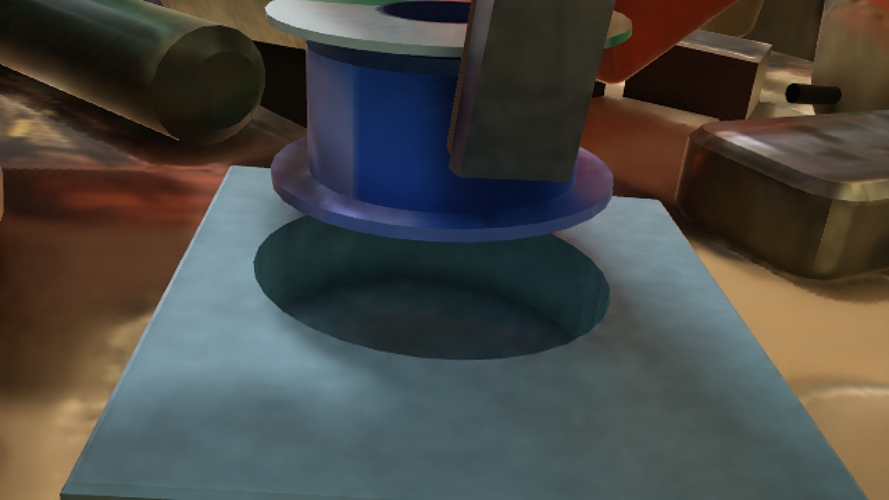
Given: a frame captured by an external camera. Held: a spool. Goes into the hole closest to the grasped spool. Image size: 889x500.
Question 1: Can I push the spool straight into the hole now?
No. Tilt the spool's top 3 deg right, pivoting on its leading end. Shift the spool 0.76 cm closer to the camera. Then slide it straight in.
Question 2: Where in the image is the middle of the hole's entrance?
[433, 267]
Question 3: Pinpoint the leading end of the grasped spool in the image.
[442, 176]
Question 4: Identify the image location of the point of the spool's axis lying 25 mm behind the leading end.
[448, 25]
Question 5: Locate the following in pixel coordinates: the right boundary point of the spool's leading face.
[611, 184]
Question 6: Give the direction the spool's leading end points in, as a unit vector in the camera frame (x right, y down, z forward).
[-0.04, 0.92, 0.40]
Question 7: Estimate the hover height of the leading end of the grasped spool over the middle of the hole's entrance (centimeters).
1.34 cm
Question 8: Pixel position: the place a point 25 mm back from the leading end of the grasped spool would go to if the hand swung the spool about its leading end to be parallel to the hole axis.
[458, 26]
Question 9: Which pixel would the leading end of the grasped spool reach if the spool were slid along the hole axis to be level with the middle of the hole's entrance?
[434, 249]
